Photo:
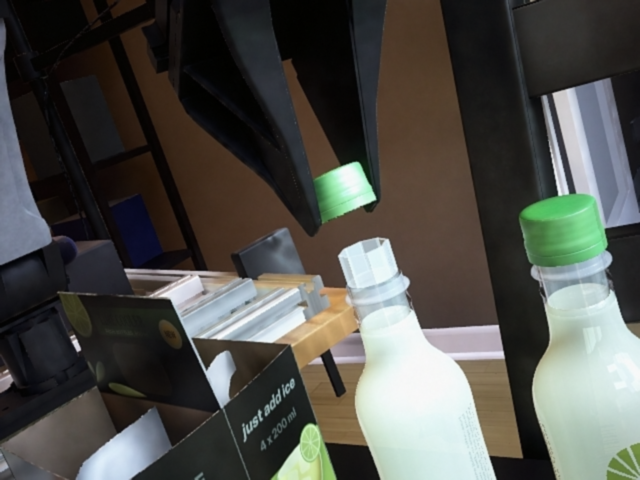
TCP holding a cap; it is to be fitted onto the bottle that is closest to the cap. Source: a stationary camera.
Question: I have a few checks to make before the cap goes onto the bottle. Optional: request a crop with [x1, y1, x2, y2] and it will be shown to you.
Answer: [300, 140, 440, 280]
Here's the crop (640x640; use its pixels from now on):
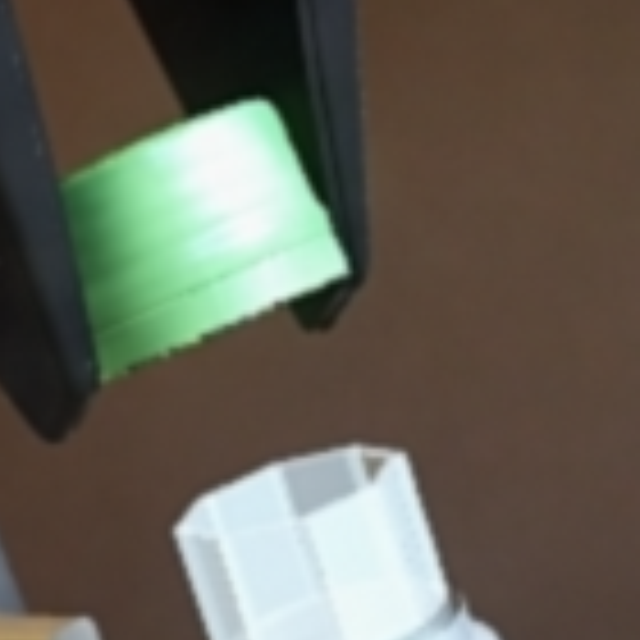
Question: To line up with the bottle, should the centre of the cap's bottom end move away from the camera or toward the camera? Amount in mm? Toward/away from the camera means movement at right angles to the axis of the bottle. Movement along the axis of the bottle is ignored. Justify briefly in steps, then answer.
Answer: Lower end at [212, 333], bottle at [289, 491]
Gap along the axis ≈ 14.3 mm
Pushed straight on, it lands at [262, 487]
Its miss has a component of 12.6 px away from the camera
Scale that way ≈ 3.07 px/mm
Offset = 12.6 / 3.07 = 4.1 mm
=> toward, 4.1 mm
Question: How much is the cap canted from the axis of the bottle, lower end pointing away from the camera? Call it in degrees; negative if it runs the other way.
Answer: -12
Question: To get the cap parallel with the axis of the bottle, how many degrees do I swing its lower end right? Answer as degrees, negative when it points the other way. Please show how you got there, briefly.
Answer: Lower end at [212, 333]
10 mm back along its center line: [165, 226]
If it were straight, that would be at [177, 223]
The difference has a component of 11.4 px left
At about 11.78 px/mm, that's 11.4 / 11.78 = 1.0 mm
Its tail end leans asin(1.0 / 10) = 6° that way, so its lower end points right
=> -6
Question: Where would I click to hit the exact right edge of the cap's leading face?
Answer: [350, 273]
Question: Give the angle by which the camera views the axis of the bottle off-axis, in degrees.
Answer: 75°
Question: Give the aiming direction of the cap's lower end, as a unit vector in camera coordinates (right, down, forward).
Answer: [0.40, 0.92, 0.02]
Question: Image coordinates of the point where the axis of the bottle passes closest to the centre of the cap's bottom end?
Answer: [238, 335]
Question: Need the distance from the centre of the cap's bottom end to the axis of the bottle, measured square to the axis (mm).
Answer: 4.6 mm
